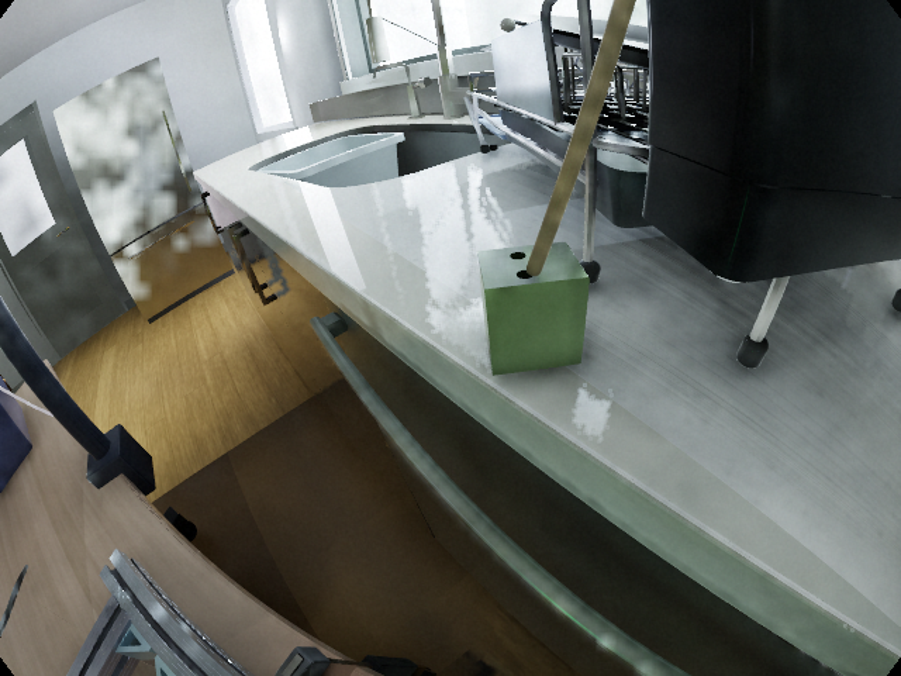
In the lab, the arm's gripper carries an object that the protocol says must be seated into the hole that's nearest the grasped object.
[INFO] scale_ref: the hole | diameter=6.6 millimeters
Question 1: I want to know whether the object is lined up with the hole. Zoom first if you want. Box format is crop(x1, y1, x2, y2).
crop(460, 190, 610, 340)
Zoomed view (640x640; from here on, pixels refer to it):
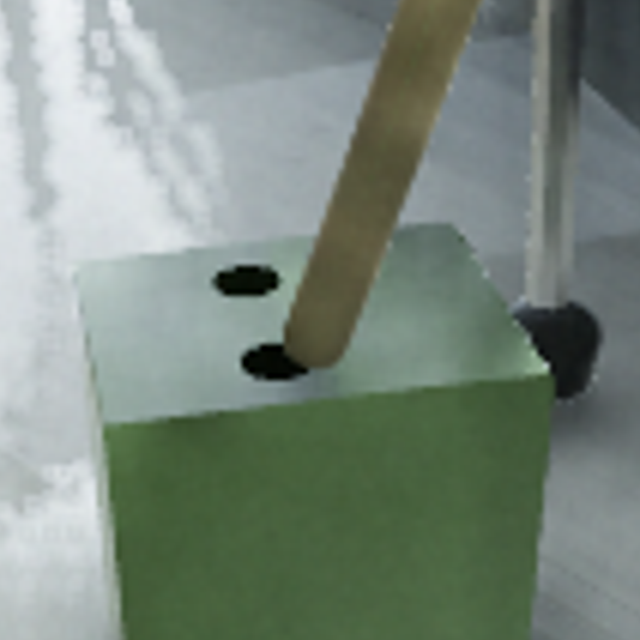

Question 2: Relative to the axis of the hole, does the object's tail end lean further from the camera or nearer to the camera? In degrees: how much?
Nearer, 8 degrees

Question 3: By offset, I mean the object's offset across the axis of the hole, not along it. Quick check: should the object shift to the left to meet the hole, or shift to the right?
It should shift to the left.

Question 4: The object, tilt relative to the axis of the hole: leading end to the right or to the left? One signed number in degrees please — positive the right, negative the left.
-18

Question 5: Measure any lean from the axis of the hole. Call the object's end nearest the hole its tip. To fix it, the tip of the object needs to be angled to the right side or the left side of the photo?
It needs to be angled to the right side.
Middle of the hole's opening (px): (277, 361)
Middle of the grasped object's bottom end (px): (309, 354)
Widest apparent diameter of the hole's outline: 75 px
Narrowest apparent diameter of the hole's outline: 38 px
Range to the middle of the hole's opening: 14.4 cm
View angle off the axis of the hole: 59 degrees
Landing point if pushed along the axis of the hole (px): (309, 373)
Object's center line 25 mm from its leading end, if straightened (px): (300, 82)
